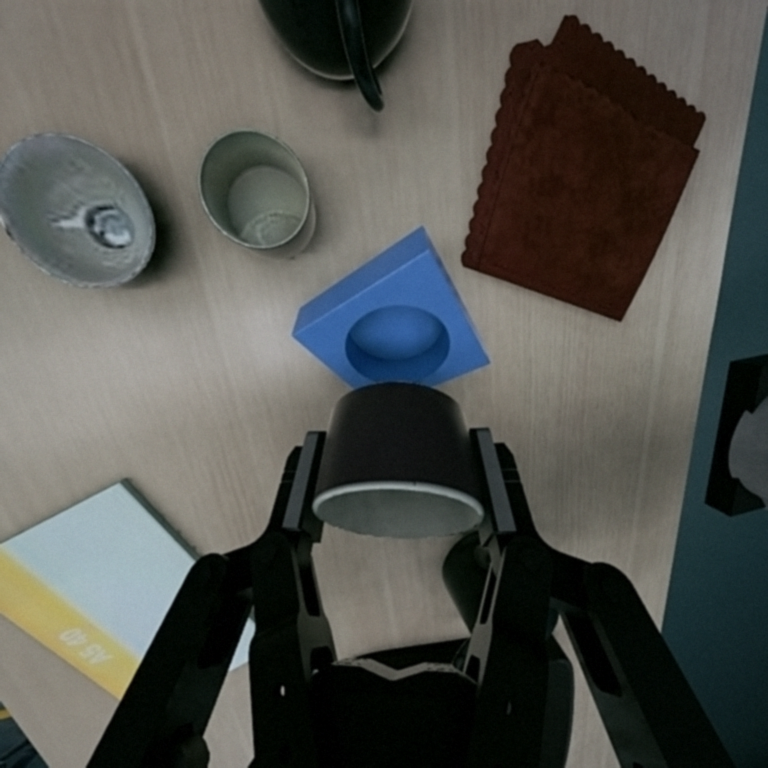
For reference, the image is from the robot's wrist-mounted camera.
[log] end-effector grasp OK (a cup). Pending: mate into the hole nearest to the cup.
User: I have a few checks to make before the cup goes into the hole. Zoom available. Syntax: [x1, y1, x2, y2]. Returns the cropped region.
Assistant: [180, 120, 620, 560]
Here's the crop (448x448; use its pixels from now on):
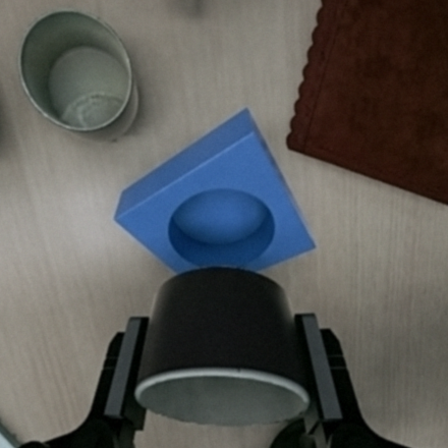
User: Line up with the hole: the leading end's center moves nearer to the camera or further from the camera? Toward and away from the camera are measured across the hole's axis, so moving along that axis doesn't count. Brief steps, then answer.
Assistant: Leading end at [221, 305], hole at [221, 234]
Gap along the axis ≈ 55.3 mm
Pushed straight in, it lands at [216, 222]
Its miss has a component of 12.3 px nearer to the camera
Scale that way ≈ 1.34 px/mm
Offset = 12.3 / 1.34 = 9.2 mm
Answer: further
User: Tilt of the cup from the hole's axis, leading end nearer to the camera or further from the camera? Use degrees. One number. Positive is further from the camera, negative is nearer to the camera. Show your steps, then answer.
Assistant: Leading end at [221, 305]
30 mm back along its center line: [219, 375]
If it were straight, that would be at [224, 375]
The difference has a component of 0.3 px further from the camera
At about 1.04 px/mm, that's 0.3 / 1.04 = 0.3 mm
Its back end leans asin(0.3 / 30) = 1° that way, so its leading end points nearer to the camera
Answer: -1
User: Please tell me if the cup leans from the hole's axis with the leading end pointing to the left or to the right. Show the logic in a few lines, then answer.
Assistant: Leading end at [221, 305]
30 mm back along its center line: [219, 375]
If it were straight, that would be at [224, 375]
The difference has a component of 4.9 px to the left
At about 2.75 px/mm, that's 4.9 / 2.75 = 1.8 mm
Its back end leans asin(1.8 / 30) = 3° that way, so its leading end points to the right
Answer: right
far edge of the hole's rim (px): [223, 269]
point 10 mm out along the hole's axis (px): [222, 246]
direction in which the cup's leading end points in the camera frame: [0.05, -0.76, 0.65]
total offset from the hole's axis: 9.4 mm
